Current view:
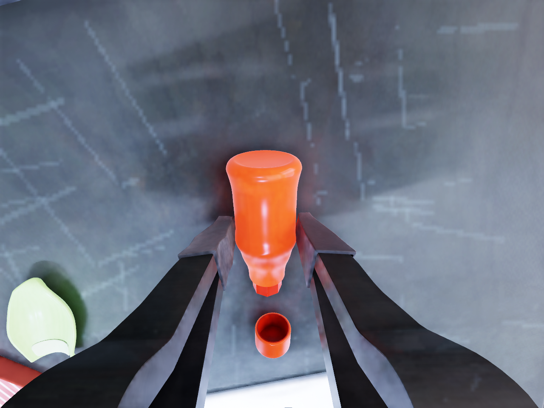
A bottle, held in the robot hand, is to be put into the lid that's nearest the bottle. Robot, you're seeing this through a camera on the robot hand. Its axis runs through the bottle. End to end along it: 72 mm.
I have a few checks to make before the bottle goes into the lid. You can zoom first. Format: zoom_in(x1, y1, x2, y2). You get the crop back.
zoom_in(150, 180, 370, 400)
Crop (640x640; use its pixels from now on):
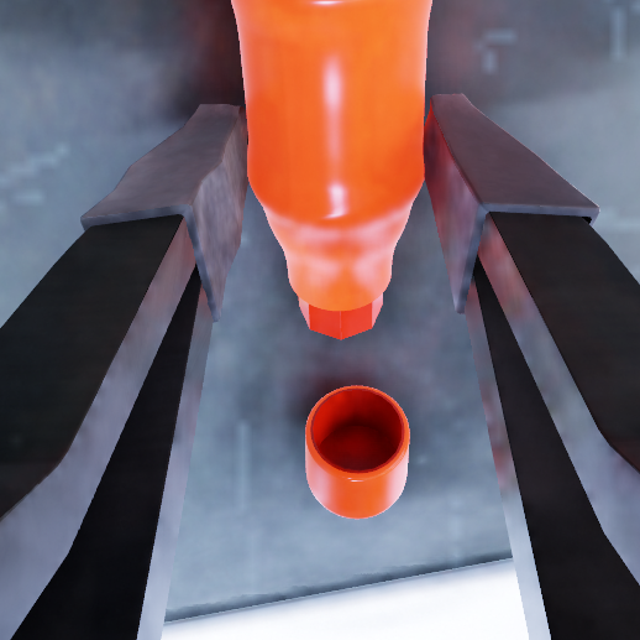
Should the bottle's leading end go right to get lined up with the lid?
yes
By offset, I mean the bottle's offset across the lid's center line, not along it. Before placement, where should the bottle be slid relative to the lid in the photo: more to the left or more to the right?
It should be slid more to the right.
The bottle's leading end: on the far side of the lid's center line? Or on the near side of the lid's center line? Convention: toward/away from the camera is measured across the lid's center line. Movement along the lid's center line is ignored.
far side
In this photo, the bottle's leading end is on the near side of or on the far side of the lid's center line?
far side
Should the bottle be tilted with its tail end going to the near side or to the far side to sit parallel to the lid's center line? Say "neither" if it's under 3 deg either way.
far side
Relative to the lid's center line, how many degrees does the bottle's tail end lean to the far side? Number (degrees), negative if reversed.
-5.9
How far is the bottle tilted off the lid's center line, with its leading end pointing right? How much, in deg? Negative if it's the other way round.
+1.3
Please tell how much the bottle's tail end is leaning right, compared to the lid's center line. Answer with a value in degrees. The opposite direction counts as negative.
-1.3
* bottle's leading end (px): (341, 304)
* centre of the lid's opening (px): (357, 427)
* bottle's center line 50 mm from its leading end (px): (335, 74)
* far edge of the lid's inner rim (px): (357, 389)
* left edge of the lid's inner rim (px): (312, 427)
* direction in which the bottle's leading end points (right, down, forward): [0.01, 0.88, 0.48]
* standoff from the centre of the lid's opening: 23.9 mm
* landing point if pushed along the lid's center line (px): (340, 395)
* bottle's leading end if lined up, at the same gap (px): (359, 333)
